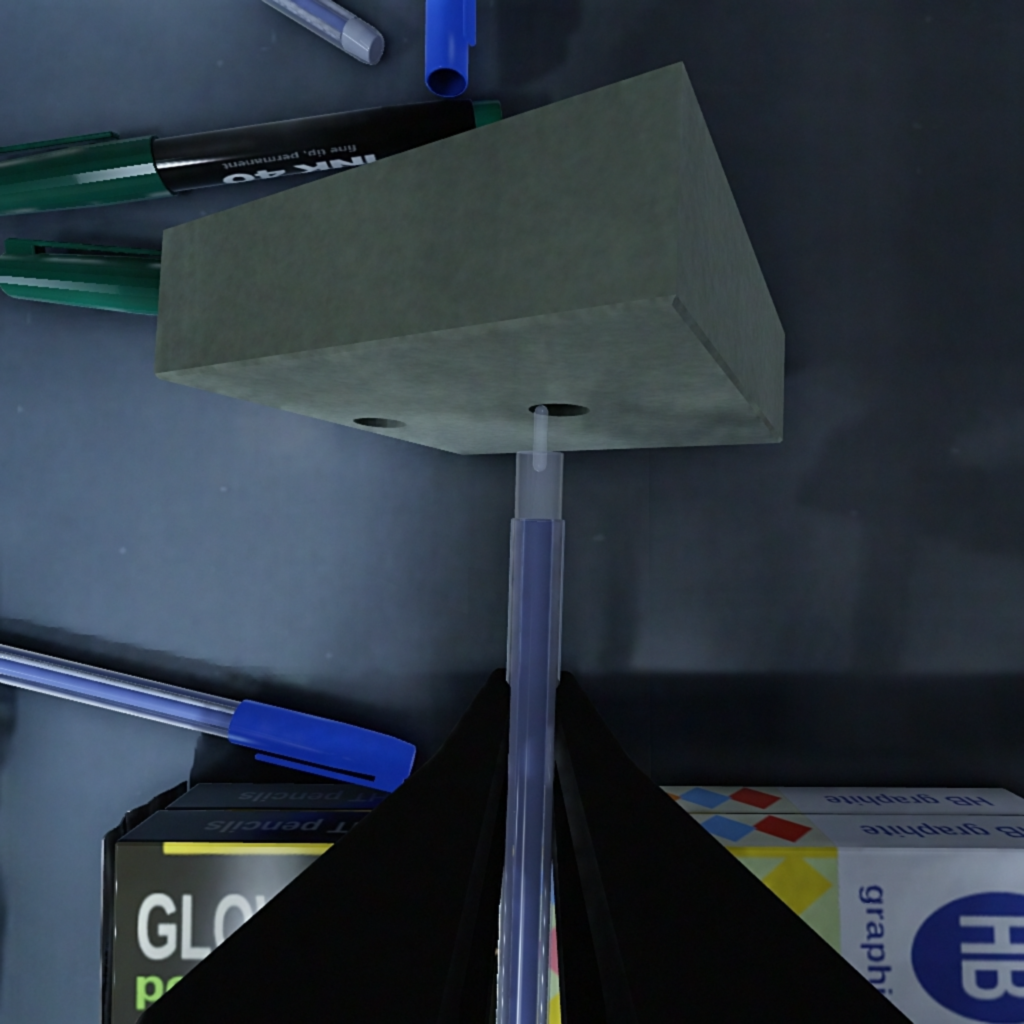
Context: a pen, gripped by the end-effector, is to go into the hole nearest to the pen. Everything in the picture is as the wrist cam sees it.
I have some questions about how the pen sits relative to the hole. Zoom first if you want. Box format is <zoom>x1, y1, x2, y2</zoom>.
<zoom>390, 350, 670, 630</zoom>
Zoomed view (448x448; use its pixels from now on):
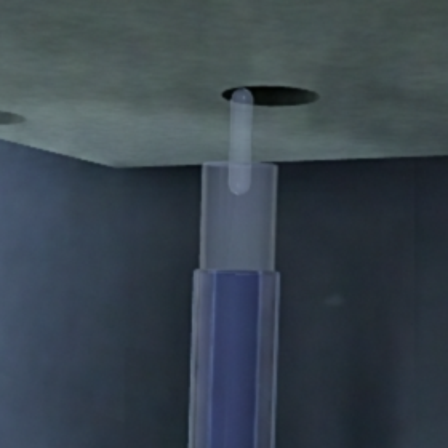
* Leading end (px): [242, 88]
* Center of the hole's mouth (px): [270, 96]
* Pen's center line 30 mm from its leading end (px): [233, 384]
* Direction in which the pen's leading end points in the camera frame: [0.03, -1.00, -0.01]
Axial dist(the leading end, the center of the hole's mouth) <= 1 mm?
Yes
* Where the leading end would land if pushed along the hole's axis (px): [242, 86]
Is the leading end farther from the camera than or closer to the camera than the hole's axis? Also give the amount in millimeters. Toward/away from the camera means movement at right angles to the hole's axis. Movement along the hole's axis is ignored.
Closer, 4.4 mm
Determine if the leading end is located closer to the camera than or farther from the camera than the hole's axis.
Closer
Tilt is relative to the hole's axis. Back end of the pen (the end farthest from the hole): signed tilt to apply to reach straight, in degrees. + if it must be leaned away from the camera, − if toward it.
-3°
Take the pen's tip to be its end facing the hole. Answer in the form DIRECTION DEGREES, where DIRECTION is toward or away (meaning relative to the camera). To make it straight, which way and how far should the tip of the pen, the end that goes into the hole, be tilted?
away 3
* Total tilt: 3 degrees
